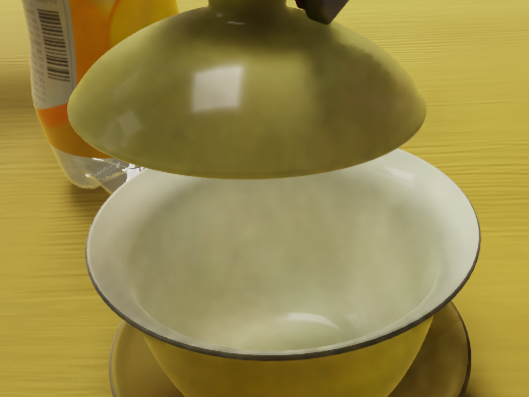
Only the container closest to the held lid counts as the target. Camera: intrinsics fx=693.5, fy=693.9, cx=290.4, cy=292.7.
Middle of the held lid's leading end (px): (249, 101)
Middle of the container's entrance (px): (282, 220)
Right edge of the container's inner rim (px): (467, 207)
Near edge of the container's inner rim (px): (294, 350)
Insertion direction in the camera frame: [0.04, 0.77, 0.64]
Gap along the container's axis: 27.2 mm
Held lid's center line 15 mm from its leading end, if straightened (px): (243, 30)
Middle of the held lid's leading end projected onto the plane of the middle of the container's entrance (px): (258, 209)
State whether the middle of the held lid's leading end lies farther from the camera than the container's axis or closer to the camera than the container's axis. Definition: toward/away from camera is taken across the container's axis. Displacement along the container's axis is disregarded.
Farther
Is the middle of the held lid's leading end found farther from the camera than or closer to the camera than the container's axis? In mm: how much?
Farther, 5.3 mm
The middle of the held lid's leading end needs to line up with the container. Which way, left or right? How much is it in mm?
Right, 5.5 mm
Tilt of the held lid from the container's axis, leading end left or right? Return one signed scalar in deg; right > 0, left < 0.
-4
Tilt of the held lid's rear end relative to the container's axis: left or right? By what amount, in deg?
Right, 4 deg
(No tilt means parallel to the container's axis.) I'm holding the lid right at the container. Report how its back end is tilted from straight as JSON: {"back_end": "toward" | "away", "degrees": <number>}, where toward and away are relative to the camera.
{"back_end": "away", "degrees": 4}
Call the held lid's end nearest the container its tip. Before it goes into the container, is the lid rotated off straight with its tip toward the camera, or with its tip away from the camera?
It's rotated with its tip toward the camera.
